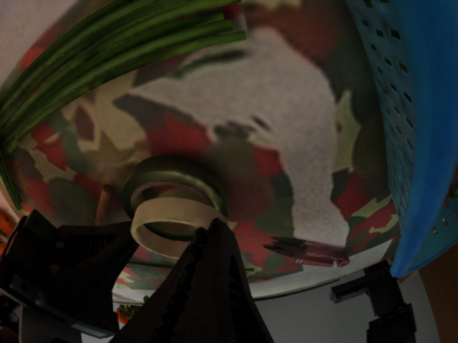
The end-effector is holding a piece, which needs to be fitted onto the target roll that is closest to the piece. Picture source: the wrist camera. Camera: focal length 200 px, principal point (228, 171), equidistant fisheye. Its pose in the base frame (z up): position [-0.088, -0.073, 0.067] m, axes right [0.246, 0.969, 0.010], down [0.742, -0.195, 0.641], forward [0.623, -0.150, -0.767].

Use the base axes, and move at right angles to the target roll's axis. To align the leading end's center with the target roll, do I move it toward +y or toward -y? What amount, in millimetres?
-y, 7 mm

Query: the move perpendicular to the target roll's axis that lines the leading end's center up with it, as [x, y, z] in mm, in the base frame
[0.0, -6.8, 0.0]

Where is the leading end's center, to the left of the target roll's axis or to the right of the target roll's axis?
right

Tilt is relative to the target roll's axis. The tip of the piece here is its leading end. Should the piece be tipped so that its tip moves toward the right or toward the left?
Its tip should move toward the right.

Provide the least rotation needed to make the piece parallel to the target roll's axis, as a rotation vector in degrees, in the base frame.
[-2, -6, 0]

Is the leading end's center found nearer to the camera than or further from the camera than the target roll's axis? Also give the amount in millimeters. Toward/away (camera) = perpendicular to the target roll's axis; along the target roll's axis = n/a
nearer, 4 mm

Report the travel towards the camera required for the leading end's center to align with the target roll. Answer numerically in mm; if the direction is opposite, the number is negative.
-4

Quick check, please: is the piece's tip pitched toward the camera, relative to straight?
Yes

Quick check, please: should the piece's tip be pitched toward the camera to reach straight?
No
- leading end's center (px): (181, 225)
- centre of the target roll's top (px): (172, 213)
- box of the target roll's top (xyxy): [120, 171, 228, 241]
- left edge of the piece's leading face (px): (135, 215)
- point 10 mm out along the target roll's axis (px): (169, 228)
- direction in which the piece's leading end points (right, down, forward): [0.00, -0.72, 0.70]
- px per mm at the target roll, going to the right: 1.8
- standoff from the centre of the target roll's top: 9 mm
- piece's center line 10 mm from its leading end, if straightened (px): (178, 241)
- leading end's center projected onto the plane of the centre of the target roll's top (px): (183, 212)
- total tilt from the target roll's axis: 6°
